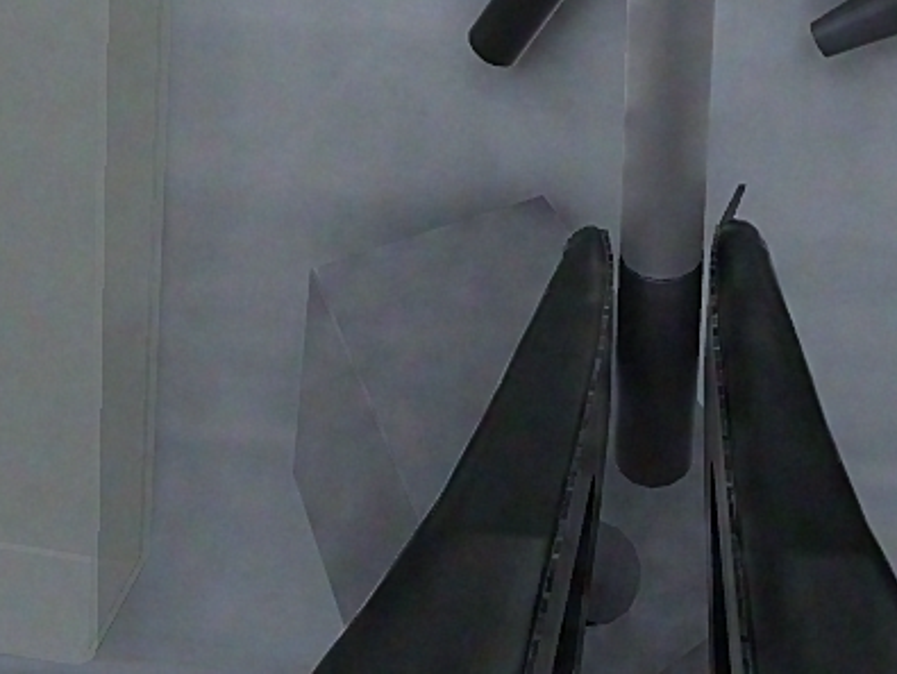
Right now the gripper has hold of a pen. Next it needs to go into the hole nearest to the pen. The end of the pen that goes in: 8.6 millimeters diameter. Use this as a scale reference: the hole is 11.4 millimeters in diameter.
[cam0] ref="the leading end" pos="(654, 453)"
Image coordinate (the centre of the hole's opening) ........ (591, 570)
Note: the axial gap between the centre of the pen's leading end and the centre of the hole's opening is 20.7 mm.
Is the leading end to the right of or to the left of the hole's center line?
Right
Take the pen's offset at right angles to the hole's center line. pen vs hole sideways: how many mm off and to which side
3.9 mm, right
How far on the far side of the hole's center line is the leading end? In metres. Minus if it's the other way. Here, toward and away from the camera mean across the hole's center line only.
-0.0017
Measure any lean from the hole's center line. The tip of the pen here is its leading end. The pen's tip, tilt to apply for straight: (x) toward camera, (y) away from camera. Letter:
y
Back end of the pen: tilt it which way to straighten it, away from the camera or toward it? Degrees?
Toward the camera, 4°
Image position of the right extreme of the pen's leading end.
(694, 458)
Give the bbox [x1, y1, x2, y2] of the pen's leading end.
[613, 419, 694, 490]
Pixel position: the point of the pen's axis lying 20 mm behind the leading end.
(660, 284)
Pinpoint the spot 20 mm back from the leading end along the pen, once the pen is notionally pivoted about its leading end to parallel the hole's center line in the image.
(688, 299)
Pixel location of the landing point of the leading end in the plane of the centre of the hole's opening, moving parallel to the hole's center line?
(622, 595)
